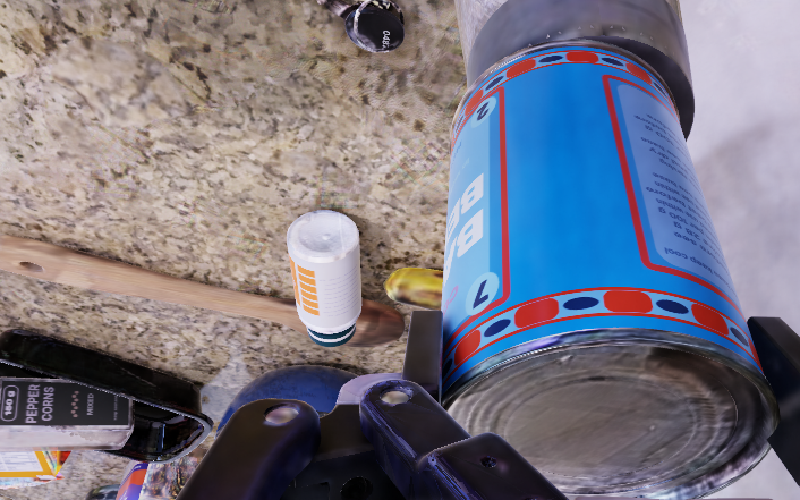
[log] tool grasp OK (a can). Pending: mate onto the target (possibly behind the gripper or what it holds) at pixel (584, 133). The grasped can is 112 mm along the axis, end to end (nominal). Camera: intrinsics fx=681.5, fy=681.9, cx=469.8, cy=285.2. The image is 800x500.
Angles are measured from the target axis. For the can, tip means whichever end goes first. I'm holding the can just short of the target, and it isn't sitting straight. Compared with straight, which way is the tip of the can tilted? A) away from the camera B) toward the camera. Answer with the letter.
A

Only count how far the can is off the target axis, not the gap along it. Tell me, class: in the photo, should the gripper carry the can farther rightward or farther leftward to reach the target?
It should carry it farther rightward.

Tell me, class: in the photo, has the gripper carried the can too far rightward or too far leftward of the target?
It has carried it too far leftward.

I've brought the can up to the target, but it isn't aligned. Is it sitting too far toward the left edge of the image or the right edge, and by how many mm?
The left edge, 7.6 mm
